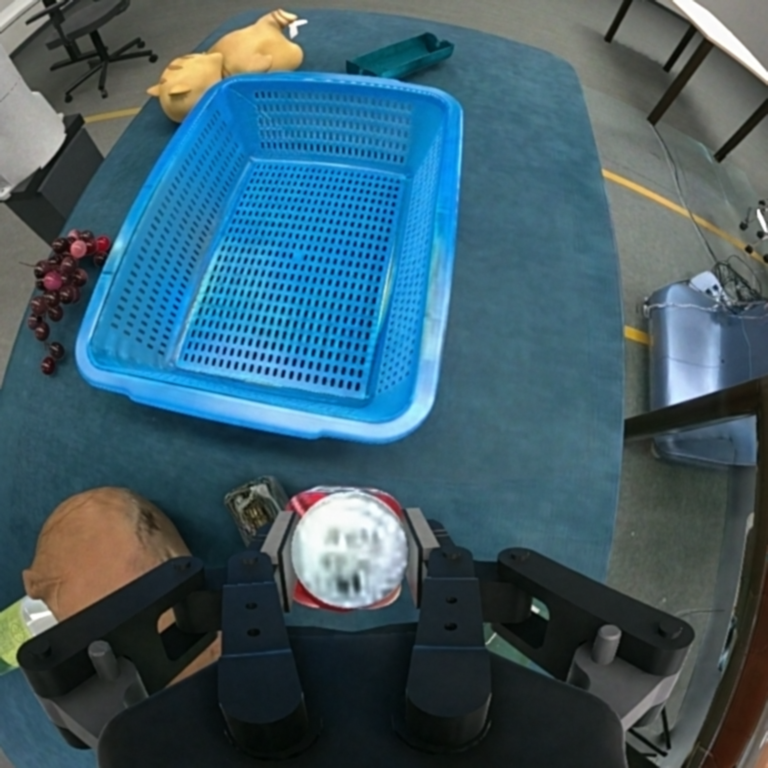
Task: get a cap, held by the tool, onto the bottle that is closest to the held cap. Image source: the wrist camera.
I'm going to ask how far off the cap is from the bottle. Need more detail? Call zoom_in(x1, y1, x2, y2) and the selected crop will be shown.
zoom_in(220, 440, 500, 720)
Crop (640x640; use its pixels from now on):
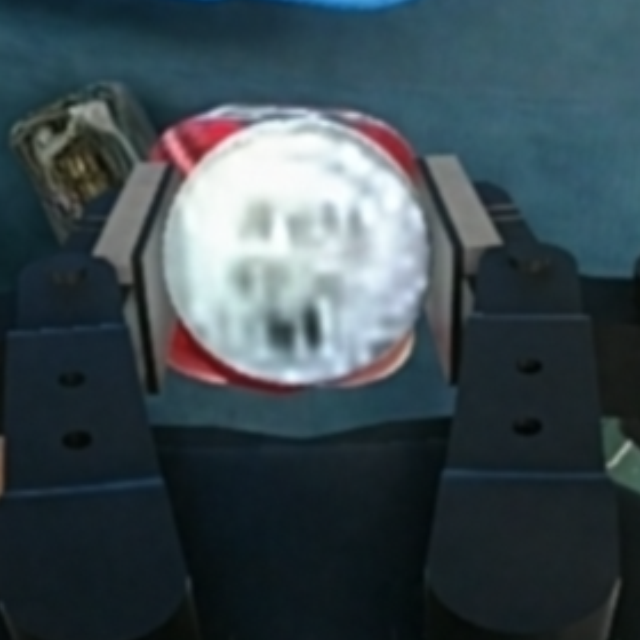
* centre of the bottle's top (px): (274, 300)
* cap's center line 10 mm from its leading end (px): (298, 252)
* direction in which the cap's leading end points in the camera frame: [-0.07, 0.22, 0.97]
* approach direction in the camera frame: [-0.07, 0.24, 0.97]
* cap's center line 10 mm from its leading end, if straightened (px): (298, 250)
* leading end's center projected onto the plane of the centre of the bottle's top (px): (299, 234)

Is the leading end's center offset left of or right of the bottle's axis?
right

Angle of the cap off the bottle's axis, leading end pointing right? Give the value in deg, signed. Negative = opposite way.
0

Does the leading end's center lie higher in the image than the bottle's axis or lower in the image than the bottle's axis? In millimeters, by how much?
11.7 mm higher

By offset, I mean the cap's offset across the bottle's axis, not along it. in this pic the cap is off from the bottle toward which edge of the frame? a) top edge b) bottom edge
a
